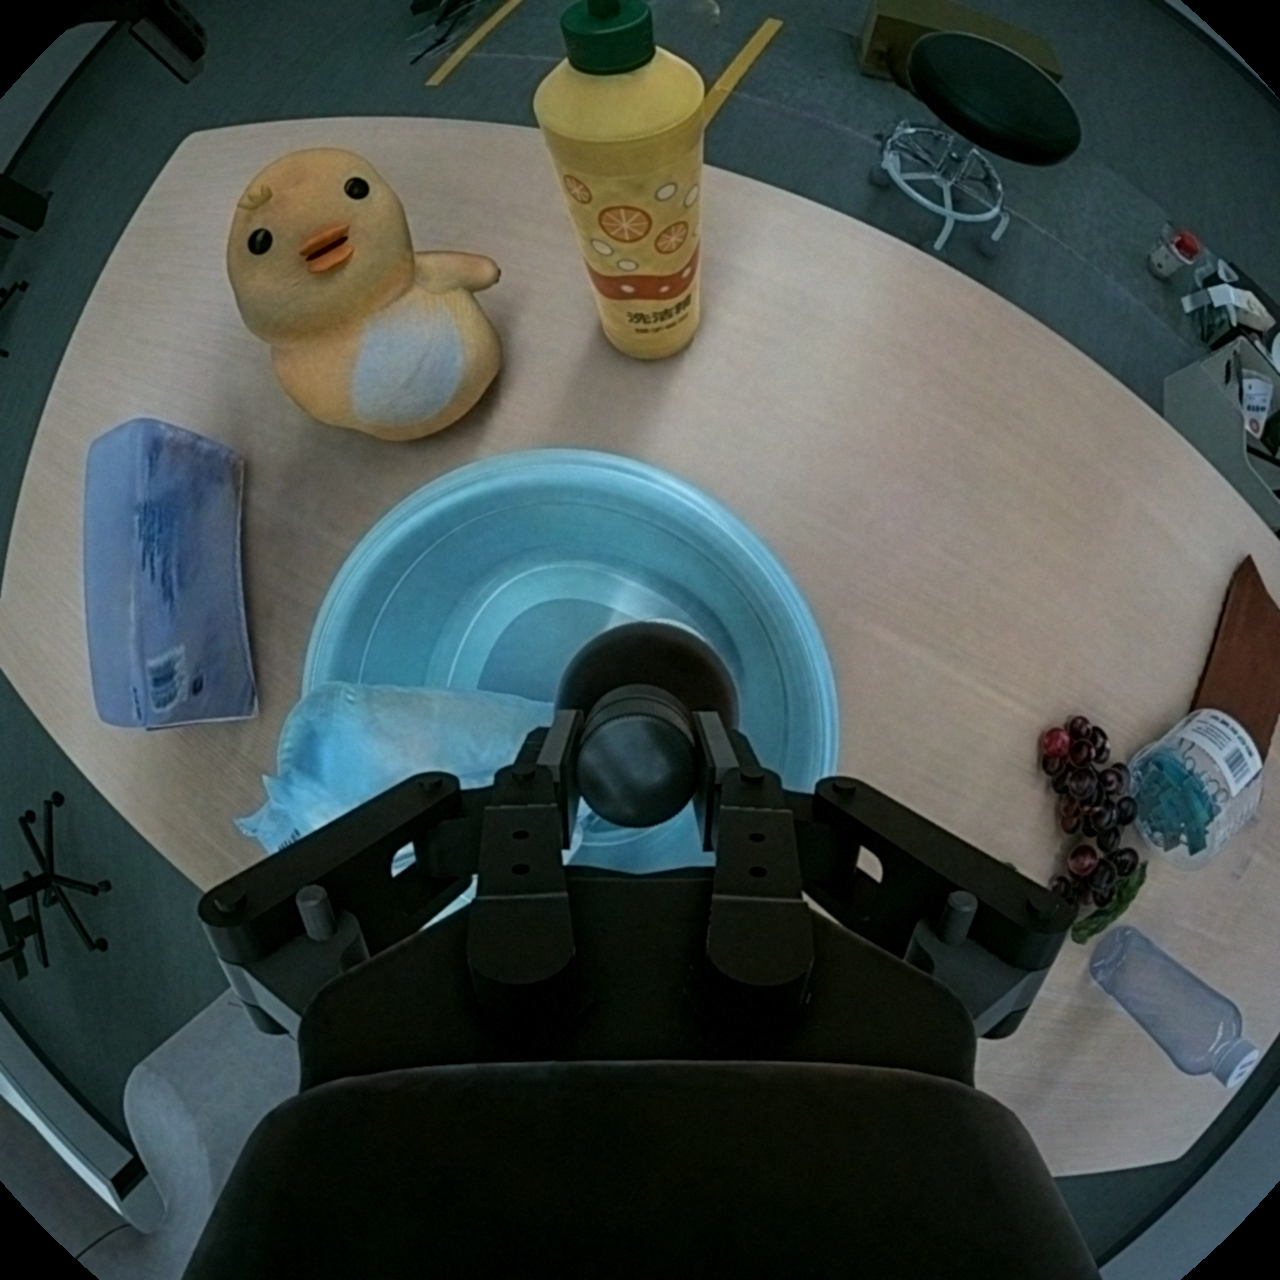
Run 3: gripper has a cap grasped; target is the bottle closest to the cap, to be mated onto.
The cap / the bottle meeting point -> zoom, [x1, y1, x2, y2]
[520, 650, 720, 850]
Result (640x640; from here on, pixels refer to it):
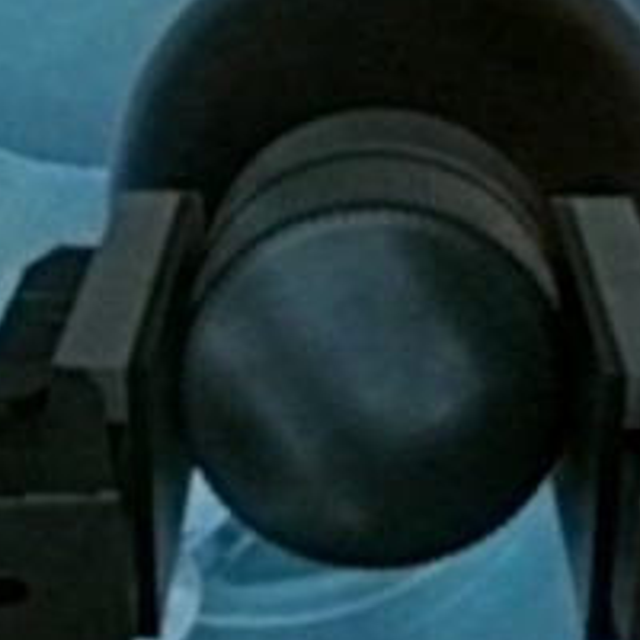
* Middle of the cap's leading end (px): (374, 322)
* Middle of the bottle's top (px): (379, 290)
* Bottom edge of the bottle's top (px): (379, 462)
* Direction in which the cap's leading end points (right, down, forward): [0.00, -0.14, 0.99]
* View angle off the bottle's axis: 14.0°

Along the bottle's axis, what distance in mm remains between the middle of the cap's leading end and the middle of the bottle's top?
Unclear from nearly end-on: roughly 5 to 22 mm. A look from the side would help.
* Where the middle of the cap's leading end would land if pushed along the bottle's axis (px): (385, 291)
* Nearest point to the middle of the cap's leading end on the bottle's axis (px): (369, 321)

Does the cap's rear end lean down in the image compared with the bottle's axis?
Yes

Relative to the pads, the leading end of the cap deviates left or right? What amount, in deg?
Right, 0.3°

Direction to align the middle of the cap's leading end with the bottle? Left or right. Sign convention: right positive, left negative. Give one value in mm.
-0.5

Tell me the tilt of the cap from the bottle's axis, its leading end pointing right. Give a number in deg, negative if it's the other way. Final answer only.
-4.6
